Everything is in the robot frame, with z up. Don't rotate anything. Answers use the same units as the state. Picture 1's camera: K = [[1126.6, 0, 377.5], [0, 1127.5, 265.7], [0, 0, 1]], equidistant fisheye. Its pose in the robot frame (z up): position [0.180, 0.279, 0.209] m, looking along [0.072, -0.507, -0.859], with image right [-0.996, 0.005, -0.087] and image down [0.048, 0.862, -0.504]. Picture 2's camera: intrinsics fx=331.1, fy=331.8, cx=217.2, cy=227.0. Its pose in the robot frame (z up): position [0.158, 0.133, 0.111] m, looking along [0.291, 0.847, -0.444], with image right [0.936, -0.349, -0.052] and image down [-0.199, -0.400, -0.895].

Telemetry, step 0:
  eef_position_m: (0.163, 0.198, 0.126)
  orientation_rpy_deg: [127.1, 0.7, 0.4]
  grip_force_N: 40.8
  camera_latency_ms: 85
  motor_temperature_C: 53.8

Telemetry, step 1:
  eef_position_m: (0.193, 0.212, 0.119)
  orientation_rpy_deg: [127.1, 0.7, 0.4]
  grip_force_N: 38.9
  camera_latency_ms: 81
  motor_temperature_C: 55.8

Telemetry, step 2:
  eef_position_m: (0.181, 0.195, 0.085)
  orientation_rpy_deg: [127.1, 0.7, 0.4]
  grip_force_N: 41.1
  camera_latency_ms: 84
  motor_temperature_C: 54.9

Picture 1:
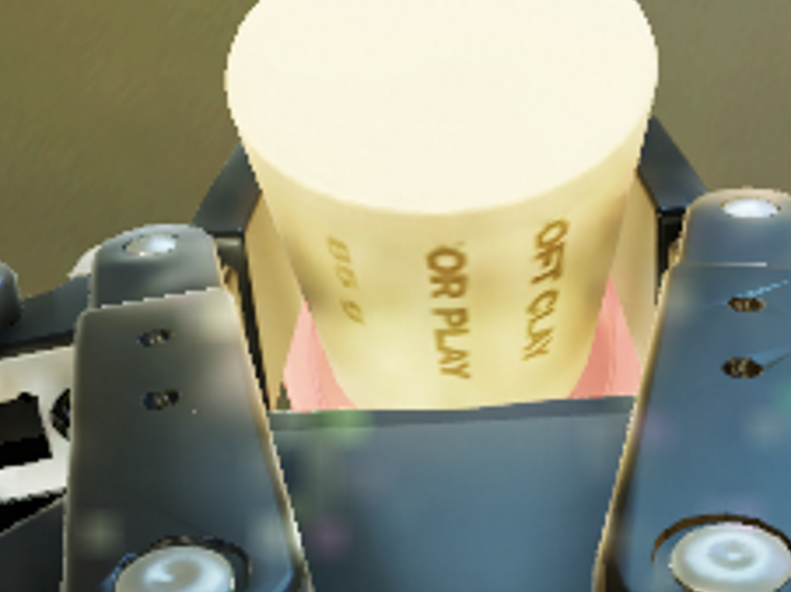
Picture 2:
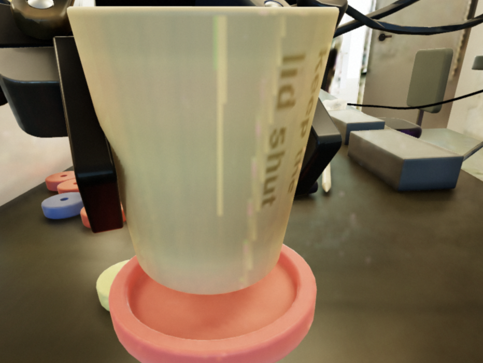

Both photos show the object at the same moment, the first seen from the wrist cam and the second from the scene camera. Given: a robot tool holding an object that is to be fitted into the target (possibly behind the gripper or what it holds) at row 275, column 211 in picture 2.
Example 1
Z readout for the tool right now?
0.085 m
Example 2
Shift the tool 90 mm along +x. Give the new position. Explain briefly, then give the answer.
Now at (0.181, 0.195, 0.085)
Move by (0.090, 0.000, 0.000)
x: 0.181 + 0.090 = 0.271
y: 0.195 + 0.000 = 0.195
z: 0.085 + 0.000 = 0.085
Answer: (0.271, 0.195, 0.085)
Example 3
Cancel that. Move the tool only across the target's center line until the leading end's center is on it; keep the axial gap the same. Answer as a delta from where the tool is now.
(0.000, -0.003, 0.000)
